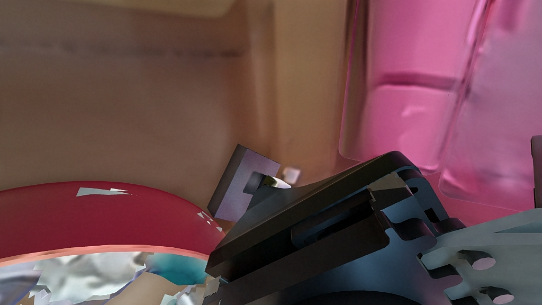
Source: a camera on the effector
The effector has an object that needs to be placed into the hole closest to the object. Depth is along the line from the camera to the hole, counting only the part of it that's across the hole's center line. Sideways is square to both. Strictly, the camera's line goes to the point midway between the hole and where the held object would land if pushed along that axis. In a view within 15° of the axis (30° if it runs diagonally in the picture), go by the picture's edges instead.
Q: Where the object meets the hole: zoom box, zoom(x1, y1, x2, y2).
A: zoom(210, 140, 310, 240)
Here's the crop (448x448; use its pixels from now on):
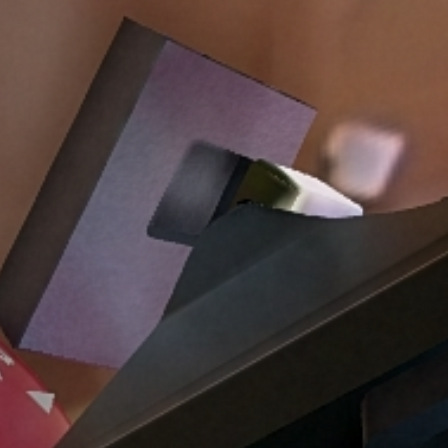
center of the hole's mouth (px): (205, 198)
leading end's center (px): (264, 218)
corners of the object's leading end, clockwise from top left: (255, 154), (321, 180), (273, 278), (203, 258)
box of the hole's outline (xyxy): [143, 134, 263, 258]
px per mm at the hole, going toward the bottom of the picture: 4.7
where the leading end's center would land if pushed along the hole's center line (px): (217, 184)
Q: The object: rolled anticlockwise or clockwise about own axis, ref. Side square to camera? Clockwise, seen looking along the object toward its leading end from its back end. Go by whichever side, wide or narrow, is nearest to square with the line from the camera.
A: anticlockwise
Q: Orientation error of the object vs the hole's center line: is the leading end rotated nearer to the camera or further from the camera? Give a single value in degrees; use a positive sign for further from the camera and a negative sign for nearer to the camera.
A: -4
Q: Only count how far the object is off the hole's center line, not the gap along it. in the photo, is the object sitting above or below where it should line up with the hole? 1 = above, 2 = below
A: 1
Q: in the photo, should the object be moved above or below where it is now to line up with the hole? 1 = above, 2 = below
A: 2
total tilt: 4°
